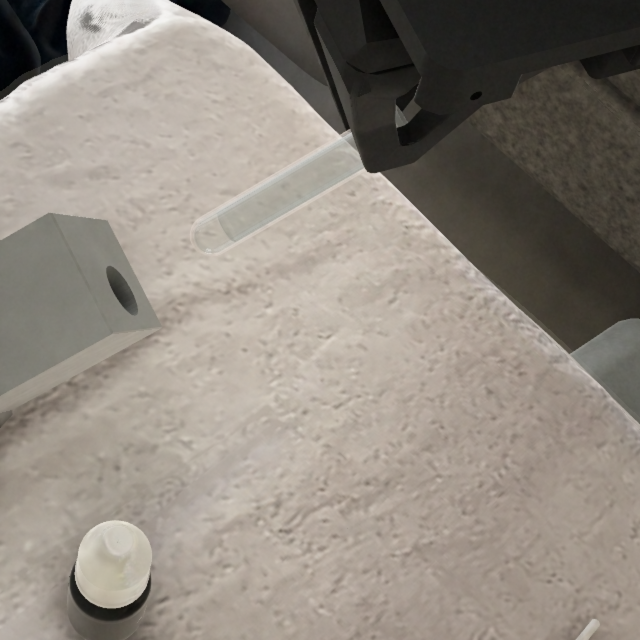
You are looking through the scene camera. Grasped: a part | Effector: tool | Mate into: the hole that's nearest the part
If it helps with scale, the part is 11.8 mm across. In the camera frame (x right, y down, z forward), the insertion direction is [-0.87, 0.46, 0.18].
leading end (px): (193, 245)
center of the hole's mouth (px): (122, 290)
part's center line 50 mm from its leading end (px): (349, 154)
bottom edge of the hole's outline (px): (136, 315)
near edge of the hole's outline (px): (114, 294)
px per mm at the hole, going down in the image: 3.6
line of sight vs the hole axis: 73 deg
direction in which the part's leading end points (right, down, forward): [-0.85, 0.47, 0.23]
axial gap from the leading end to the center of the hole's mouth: 24.5 mm
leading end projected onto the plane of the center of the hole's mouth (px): (118, 287)
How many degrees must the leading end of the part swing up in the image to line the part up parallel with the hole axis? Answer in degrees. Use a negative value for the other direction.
+1
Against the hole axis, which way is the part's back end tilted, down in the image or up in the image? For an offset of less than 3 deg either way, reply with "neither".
neither
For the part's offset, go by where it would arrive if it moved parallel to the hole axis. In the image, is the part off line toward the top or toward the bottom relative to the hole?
Toward the top
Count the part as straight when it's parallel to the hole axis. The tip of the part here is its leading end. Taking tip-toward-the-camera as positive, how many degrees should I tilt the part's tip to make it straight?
3 degrees
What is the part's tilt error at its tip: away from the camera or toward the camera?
The tip is off by 3° away from the camera.
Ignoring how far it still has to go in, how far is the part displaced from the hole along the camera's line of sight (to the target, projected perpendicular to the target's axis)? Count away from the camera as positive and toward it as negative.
-1.8 mm
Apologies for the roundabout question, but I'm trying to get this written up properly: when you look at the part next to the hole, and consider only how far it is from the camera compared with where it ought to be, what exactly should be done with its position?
Move it farther from the camera
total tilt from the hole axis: 3 deg
